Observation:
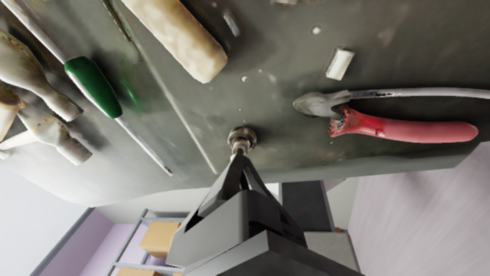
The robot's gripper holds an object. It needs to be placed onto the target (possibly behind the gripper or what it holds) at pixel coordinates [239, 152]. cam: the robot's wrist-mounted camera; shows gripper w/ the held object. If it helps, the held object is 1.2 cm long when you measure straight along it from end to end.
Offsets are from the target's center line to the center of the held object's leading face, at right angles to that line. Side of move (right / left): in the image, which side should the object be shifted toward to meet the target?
Right
